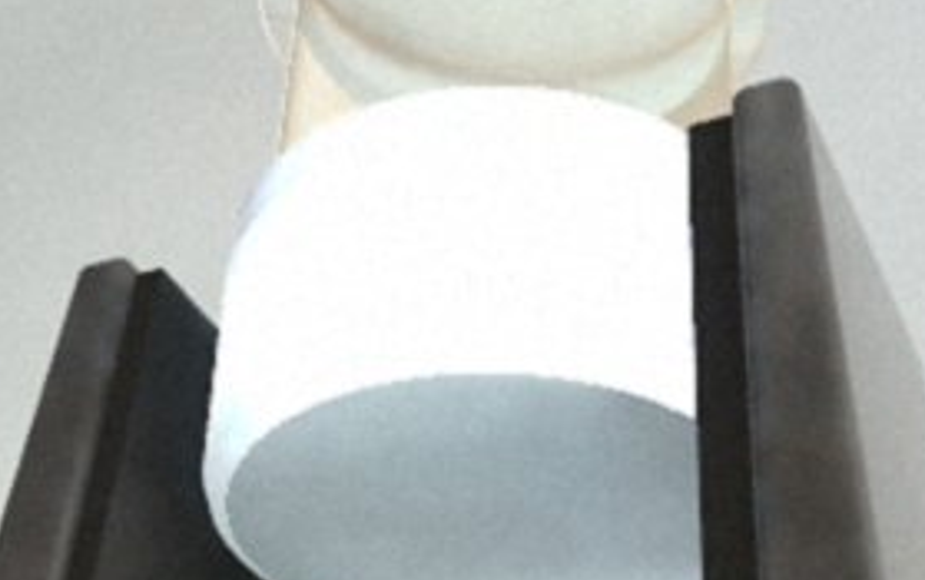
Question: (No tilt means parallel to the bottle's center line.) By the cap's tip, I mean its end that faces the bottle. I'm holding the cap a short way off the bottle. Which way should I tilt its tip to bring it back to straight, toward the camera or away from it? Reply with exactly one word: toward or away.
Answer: toward

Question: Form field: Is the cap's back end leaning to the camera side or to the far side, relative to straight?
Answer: The back end leans 3° to the camera side.

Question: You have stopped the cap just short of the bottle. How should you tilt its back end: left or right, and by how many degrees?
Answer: Left, 2°
